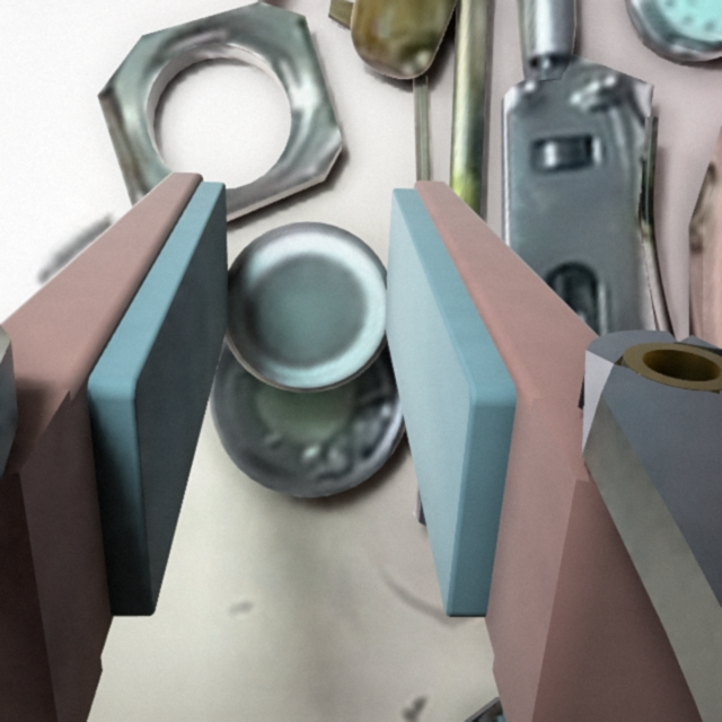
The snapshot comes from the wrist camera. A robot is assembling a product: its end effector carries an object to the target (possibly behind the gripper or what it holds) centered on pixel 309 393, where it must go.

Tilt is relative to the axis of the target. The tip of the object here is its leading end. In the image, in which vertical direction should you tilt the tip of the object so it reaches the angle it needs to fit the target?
Down
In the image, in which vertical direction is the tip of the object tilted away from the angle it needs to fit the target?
Up
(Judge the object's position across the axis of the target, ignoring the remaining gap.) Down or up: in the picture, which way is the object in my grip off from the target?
up
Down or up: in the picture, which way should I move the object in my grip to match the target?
down
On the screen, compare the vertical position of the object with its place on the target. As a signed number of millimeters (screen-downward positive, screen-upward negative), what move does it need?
+12.8 mm
